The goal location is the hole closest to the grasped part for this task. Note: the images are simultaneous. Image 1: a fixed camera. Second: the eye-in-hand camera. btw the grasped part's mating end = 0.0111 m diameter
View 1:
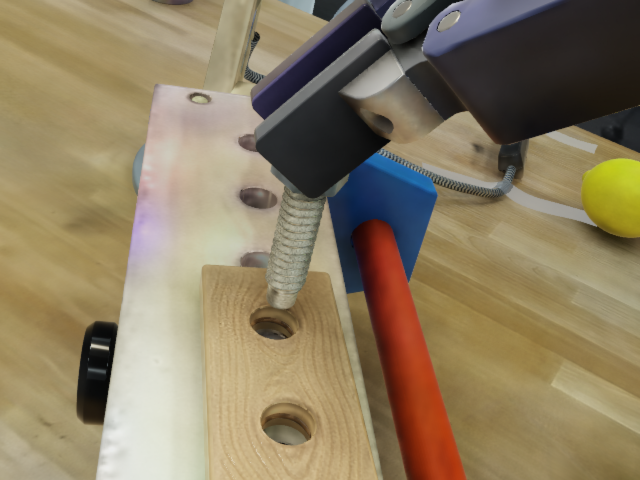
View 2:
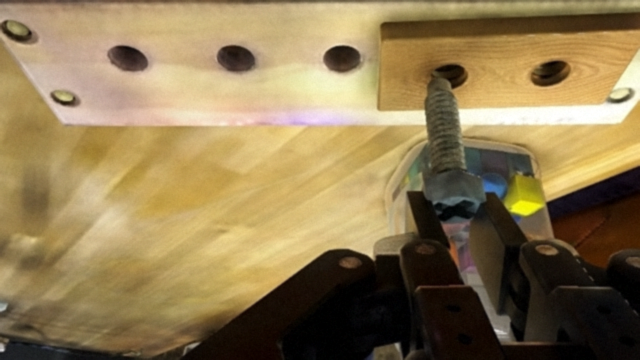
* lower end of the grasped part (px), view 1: (280, 301)
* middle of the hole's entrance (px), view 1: (274, 322)
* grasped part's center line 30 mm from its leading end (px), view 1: (300, 214)
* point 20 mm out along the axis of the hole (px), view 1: (285, 267)
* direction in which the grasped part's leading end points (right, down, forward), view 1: [-0.20, 0.81, 0.55]
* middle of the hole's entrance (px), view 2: (448, 77)
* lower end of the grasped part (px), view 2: (438, 84)
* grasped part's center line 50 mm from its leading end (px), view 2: (452, 208)
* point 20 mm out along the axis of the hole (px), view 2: (455, 122)
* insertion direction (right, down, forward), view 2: [0.01, -0.87, 0.50]
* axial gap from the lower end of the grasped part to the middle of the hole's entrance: 4.4 mm
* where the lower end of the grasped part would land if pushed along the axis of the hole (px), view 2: (437, 75)
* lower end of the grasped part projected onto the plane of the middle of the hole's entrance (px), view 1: (277, 312)

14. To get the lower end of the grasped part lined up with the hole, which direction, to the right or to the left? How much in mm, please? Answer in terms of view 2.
right, 3.8 mm

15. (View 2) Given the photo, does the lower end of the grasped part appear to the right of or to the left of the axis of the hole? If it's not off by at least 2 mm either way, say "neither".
left

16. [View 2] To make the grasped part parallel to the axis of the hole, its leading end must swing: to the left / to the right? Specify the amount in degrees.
left, 1 degree

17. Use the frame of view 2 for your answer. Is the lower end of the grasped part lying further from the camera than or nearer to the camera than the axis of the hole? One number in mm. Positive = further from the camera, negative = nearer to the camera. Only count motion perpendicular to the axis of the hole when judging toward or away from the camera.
-2.4

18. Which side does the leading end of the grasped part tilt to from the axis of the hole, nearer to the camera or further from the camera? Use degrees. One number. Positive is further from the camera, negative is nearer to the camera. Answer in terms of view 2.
1
